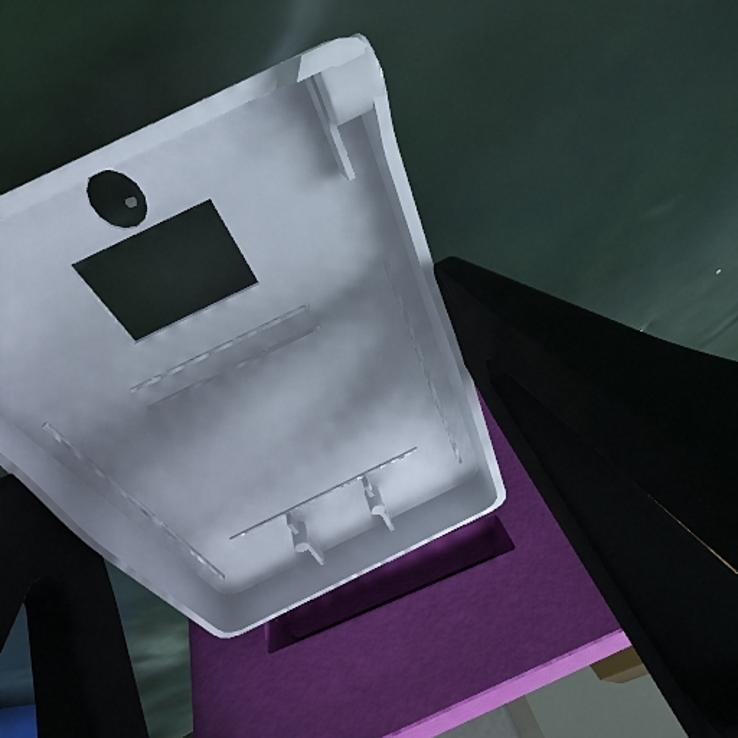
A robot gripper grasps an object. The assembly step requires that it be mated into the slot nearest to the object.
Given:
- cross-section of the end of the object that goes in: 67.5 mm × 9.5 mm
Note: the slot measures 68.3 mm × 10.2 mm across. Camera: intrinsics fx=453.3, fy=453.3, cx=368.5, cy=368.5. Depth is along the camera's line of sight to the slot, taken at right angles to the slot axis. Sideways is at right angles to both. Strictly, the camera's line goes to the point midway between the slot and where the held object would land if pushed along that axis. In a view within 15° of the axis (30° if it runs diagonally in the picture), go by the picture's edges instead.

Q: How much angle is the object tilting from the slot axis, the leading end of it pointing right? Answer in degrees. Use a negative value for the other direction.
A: 6

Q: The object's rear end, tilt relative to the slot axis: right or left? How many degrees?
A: left, 6°

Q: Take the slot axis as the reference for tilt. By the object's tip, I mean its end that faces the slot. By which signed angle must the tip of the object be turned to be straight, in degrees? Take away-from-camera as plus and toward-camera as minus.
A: +12°

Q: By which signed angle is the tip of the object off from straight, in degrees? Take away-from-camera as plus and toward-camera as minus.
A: -12°

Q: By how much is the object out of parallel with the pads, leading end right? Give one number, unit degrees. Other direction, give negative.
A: 1

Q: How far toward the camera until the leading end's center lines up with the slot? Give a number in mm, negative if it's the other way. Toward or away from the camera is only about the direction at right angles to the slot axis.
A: -0.5
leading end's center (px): [361, 554]
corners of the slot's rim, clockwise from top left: [261, 612], [496, 514], [516, 548], [268, 654]
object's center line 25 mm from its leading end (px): [314, 489]
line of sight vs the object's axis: 35°
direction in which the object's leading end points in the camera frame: [0.35, 0.73, 0.59]
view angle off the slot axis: 19°
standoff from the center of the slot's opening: 24.6 mm
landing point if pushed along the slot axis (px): [379, 588]
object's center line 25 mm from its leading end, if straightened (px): [336, 504]
